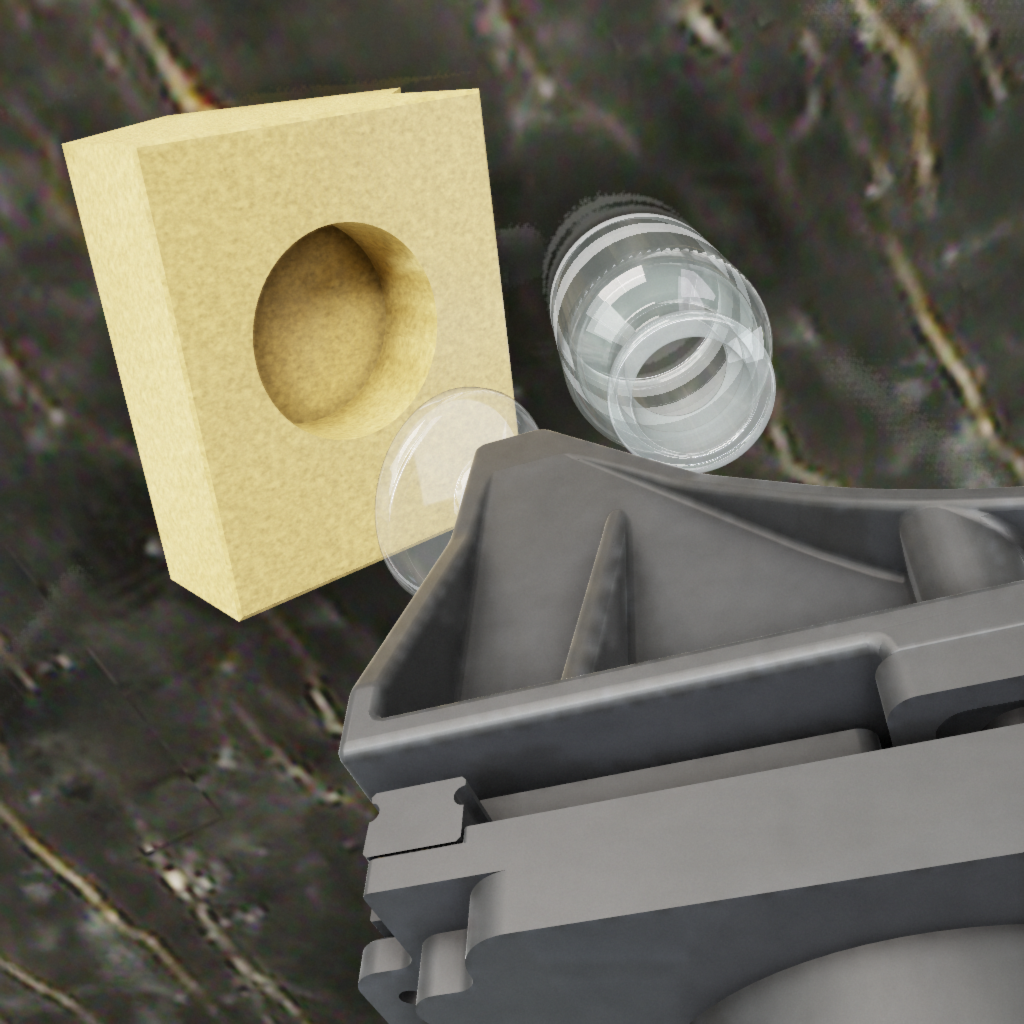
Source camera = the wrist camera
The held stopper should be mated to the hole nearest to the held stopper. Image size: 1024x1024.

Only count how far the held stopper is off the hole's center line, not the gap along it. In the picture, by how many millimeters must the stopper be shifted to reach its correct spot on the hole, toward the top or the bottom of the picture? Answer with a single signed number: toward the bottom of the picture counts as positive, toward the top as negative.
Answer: -23 mm
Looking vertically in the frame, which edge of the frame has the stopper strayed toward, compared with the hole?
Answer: The bottom edge
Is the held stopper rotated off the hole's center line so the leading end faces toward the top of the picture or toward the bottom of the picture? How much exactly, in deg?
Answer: down, 4.1 degrees
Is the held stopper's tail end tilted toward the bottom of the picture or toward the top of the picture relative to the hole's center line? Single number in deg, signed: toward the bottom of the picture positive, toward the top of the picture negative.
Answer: -4.1
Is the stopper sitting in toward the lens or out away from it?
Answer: out
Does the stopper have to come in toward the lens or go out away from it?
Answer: in
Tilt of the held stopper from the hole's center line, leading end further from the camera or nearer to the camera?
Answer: nearer
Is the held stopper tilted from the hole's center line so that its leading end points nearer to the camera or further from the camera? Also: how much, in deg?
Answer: nearer, 4.8 degrees
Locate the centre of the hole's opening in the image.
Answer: (350, 333)
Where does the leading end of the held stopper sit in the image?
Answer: (455, 495)
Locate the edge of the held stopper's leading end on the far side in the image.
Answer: (525, 511)
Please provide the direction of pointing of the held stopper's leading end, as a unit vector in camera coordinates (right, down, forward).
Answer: [-0.72, -0.17, 0.67]
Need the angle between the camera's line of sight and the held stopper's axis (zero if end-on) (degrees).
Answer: 45.1 degrees
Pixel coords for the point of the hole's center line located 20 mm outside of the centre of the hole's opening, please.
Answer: (414, 346)
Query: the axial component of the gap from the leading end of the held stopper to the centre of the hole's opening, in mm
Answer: 30 mm
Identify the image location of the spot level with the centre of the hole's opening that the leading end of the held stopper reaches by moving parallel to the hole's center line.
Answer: (359, 461)
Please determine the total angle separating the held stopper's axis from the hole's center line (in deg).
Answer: 6.3 degrees
